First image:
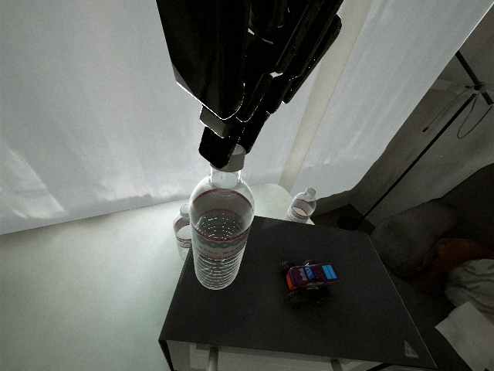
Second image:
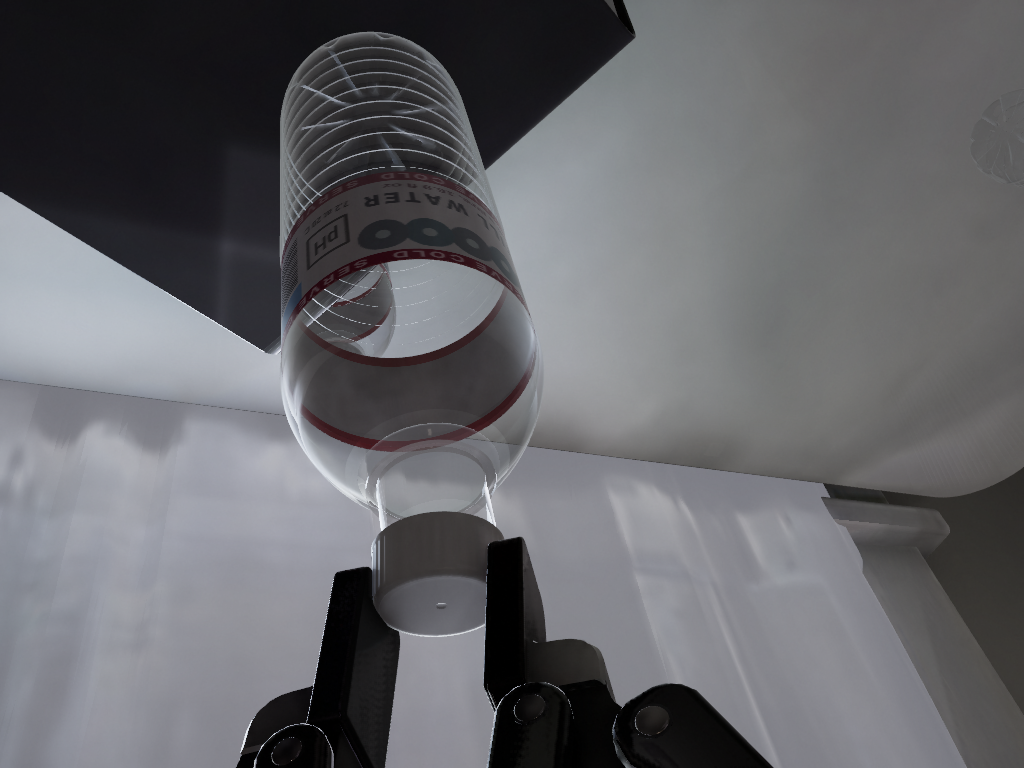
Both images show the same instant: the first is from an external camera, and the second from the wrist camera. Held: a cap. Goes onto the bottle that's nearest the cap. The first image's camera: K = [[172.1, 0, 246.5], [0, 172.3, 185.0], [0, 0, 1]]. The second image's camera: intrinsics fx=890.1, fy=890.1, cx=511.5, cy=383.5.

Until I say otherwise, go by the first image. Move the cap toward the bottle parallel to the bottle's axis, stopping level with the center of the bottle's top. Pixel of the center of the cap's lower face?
(225, 178)
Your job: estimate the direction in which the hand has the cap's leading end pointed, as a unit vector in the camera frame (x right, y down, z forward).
[-0.16, 0.81, 0.57]
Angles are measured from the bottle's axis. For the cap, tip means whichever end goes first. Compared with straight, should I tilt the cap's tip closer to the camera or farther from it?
Farther from the camera.
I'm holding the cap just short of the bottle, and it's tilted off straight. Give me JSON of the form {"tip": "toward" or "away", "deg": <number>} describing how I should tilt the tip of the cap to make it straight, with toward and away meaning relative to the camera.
{"tip": "away", "deg": 6.8}
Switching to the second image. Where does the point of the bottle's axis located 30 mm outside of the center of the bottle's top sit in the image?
(450, 607)
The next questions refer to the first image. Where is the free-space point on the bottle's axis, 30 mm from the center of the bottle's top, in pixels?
(228, 147)
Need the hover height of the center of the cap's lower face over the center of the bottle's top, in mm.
15.6 mm
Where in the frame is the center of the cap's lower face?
(226, 163)
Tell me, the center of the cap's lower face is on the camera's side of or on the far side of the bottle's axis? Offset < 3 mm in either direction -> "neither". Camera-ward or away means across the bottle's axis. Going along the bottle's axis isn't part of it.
neither
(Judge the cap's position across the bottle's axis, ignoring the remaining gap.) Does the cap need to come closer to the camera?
Yes.
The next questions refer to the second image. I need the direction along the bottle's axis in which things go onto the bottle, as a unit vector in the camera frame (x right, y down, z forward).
[-0.18, -0.67, 0.72]
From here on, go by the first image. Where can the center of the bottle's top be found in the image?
(225, 178)
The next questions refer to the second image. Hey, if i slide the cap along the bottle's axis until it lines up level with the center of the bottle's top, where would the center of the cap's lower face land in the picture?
(429, 492)
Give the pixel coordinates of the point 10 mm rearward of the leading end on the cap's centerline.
(440, 593)
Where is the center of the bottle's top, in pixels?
(432, 490)
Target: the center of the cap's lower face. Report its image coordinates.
(438, 549)
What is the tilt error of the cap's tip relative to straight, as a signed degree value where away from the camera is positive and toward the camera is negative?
-4.4°
